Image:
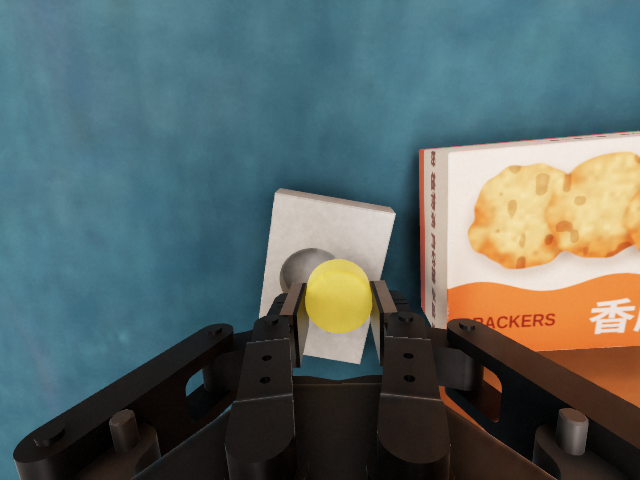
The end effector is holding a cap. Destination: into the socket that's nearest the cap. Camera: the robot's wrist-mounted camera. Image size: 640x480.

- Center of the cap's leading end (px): (338, 288)
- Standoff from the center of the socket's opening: 12 mm
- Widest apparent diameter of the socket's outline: 67 px
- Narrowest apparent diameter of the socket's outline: 61 px
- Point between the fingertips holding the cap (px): (339, 306)
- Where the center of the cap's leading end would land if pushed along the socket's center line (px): (338, 279)
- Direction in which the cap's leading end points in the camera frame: [0.04, -0.23, 0.97]
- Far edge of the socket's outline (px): (311, 310)
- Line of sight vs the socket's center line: 24°
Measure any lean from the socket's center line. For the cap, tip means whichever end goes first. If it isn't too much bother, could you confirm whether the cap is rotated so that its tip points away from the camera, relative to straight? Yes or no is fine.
Yes
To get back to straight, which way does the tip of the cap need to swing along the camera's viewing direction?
Toward the camera
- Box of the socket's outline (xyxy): [279, 248, 346, 309]
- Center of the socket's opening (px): (312, 279)
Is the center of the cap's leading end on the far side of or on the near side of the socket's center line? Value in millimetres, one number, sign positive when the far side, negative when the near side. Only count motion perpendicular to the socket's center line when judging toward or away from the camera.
-1
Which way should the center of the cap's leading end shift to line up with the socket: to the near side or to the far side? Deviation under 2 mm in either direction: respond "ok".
ok
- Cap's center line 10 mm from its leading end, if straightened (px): (338, 298)
